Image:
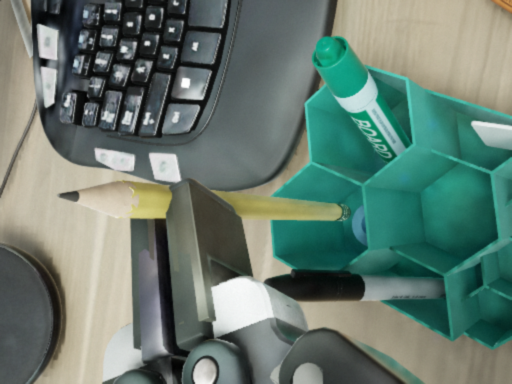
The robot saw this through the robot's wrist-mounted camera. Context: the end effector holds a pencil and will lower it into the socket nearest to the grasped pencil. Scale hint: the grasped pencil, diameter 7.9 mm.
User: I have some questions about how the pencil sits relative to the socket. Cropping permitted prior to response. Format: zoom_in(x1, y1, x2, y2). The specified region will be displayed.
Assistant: zoom_in(280, 160, 400, 280)
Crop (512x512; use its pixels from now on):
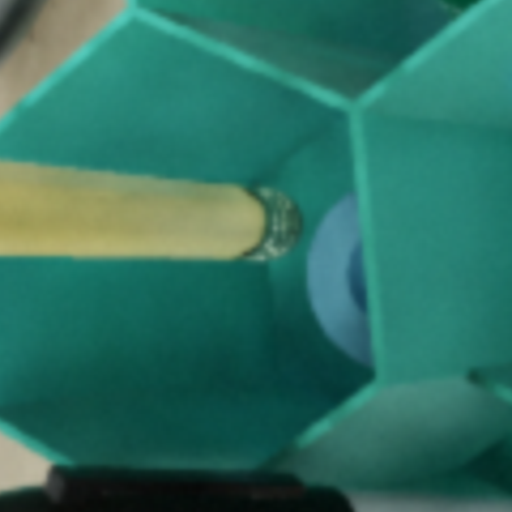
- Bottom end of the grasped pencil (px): x=269, y=224
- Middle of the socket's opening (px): x=395, y=275
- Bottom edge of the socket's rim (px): x=396, y=326
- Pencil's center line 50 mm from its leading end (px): x=117, y=215
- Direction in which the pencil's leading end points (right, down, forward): [0.41, 0.05, 0.91]
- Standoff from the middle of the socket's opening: 49.2 mm
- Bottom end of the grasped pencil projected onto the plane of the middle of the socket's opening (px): x=433, y=227

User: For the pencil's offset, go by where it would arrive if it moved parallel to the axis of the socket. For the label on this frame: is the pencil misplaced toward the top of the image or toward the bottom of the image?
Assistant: Top

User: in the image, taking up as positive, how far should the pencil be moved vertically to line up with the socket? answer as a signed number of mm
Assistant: -6.1 mm

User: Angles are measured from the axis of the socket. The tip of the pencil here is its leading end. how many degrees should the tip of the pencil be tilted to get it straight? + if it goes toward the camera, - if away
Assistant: +9°

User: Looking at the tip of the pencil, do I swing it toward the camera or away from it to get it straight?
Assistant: Toward

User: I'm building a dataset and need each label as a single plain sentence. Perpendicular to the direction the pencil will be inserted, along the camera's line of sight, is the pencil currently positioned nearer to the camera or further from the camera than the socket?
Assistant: It is positioned nearer to the camera.

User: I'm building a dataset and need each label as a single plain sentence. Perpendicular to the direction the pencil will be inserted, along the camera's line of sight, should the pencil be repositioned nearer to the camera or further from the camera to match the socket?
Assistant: It should be repositioned further from the camera.

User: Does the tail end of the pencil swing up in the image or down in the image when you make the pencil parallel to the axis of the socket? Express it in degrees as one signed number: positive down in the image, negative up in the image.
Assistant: 0
